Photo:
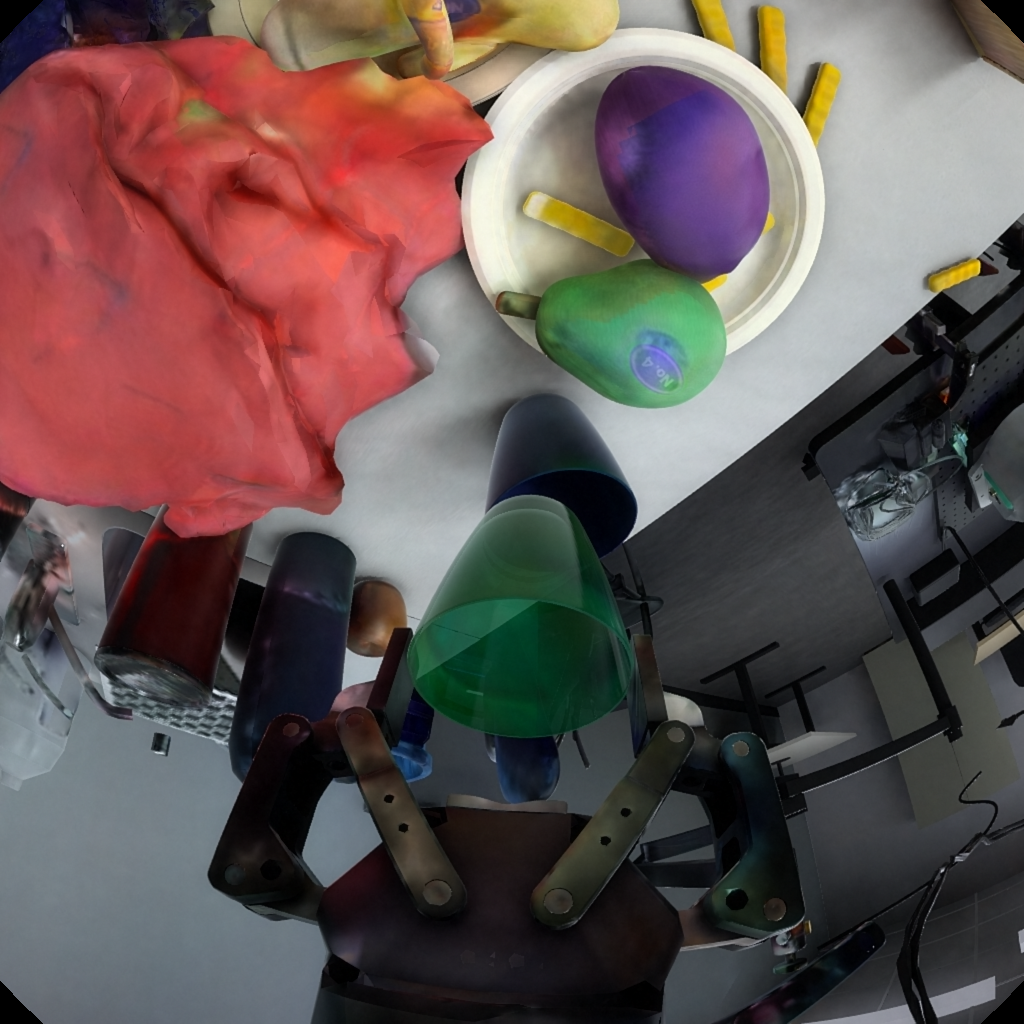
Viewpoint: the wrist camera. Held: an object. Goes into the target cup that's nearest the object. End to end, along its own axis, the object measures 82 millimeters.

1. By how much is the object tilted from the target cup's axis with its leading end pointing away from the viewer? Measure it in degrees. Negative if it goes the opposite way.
17
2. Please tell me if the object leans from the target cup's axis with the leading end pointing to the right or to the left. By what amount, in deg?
right, 5 deg
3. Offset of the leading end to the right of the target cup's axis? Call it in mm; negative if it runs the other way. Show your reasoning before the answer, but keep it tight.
Leading end at [530, 540], target cup at [562, 525]
Gap along the axis ≈ 12.0 mm
Pushed straight in, it lands at [528, 520]
Its miss has a component of 32.8 px to the left
Scale that way ≈ 2.03 px/mm
Offset = 32.8 / 2.03 = 16.2 mm
Answer: -16.2
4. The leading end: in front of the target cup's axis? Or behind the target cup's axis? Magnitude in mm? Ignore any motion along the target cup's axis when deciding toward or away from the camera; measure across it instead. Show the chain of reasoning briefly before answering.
Leading end at [530, 540], target cup at [562, 525]
Gap along the axis ≈ 12.0 mm
Pushed straight in, it lands at [528, 520]
Its miss has a component of 9.6 px toward the viewer
Scale that way ≈ 1.3 px/mm
Offset = 9.6 / 1.3 = 7.4 mm
Answer: in front, 7.4 mm
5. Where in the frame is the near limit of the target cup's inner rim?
[555, 470]
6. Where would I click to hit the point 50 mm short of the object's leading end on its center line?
[527, 615]
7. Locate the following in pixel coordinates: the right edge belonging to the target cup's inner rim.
[635, 513]
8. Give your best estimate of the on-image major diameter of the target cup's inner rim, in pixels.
150 px
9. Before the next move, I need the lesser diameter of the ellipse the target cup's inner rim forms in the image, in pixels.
96 px
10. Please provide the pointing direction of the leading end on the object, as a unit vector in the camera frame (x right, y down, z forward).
[0.06, -0.54, 0.84]
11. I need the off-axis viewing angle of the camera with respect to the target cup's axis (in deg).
51 deg
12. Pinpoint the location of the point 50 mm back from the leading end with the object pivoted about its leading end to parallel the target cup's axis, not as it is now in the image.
[542, 634]
